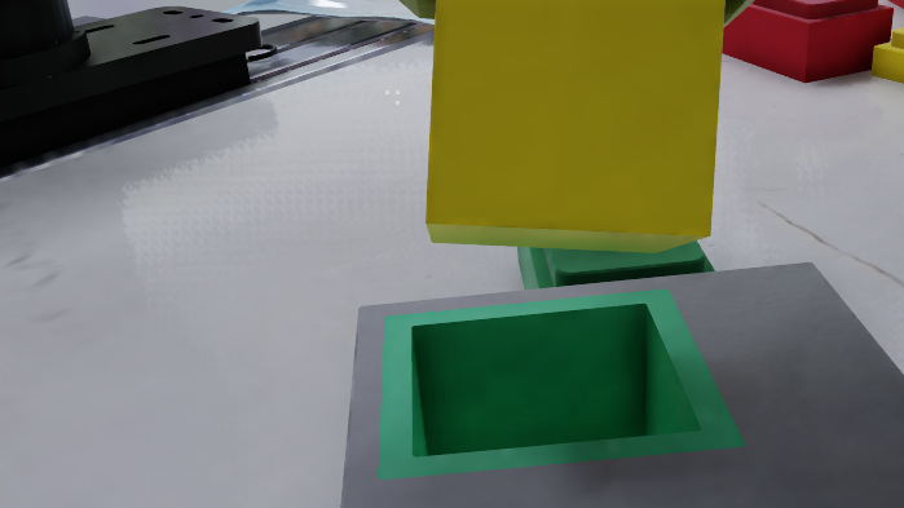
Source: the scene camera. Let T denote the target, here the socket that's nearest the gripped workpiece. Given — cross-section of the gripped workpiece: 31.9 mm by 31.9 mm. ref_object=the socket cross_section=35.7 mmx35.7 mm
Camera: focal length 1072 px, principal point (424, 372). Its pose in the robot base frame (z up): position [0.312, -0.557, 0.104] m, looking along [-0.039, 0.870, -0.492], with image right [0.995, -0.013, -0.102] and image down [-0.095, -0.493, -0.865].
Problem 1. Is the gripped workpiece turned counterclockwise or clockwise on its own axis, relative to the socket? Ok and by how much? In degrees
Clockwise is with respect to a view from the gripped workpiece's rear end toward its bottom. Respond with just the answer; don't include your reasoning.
1.6° clockwise
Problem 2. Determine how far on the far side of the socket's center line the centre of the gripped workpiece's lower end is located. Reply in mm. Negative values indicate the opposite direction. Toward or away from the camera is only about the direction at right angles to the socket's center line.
-1.9
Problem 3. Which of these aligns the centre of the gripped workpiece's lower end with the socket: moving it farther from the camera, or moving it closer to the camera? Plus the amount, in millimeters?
1.9 mm farther
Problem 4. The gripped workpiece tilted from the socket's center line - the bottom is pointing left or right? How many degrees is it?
5.9° left
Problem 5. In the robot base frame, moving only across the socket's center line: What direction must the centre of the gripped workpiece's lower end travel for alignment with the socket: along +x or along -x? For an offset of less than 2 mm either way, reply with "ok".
-x
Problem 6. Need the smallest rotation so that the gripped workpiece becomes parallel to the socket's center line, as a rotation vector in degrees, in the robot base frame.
[27, -9, 0]
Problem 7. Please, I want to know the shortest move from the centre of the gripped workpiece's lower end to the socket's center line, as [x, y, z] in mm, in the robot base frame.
[-2.5, 2.1, 0.0]
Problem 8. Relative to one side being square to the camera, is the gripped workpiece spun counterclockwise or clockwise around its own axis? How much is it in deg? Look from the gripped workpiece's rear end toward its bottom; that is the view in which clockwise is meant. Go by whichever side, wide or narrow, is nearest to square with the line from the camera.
5.1° counterclockwise
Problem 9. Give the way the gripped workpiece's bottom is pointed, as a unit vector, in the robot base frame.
[-0.14, -0.44, -0.88]
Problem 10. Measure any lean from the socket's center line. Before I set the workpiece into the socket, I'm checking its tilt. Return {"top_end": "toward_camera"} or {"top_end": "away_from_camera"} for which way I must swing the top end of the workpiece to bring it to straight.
{"top_end": "toward_camera"}
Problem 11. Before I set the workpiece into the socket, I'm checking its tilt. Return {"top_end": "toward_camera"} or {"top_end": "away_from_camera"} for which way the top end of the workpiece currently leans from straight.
{"top_end": "away_from_camera"}
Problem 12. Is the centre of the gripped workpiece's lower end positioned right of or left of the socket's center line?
Right
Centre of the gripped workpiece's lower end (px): (554, 240)
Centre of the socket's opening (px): (540, 372)
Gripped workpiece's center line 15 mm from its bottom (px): (561, 120)
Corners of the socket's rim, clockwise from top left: (411, 325), (646, 303), (702, 430), (412, 457)
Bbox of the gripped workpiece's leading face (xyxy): [425, 223, 711, 253]
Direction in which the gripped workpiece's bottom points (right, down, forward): [-0.05, 1.00, 0.05]
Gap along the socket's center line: 20.3 mm
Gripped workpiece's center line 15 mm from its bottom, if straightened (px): (549, 123)
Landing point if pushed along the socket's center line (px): (560, 378)
